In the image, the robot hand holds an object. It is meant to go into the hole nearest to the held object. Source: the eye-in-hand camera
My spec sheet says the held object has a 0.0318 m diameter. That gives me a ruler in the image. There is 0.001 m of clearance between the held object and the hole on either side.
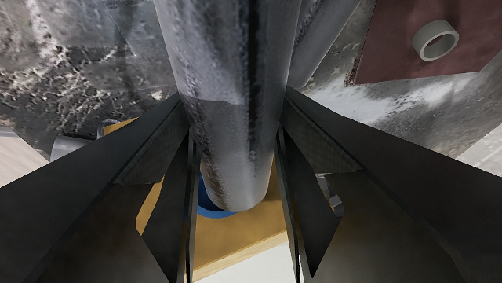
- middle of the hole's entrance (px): (218, 182)
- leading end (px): (237, 181)
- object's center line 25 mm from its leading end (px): (235, 156)
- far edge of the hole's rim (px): (215, 156)
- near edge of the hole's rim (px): (222, 210)
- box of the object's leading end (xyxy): [205, 155, 268, 212]
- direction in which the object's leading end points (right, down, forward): [-0.02, 0.56, 0.83]
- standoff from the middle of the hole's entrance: 14.0 mm
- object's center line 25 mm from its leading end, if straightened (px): (235, 156)
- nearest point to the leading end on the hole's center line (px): (216, 170)
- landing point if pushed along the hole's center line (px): (237, 192)

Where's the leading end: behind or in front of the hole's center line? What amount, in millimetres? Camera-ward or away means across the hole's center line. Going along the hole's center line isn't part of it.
8.3 mm in front

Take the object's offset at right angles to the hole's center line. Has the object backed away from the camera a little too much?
No

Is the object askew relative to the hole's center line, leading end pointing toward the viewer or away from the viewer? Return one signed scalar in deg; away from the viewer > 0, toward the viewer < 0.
0
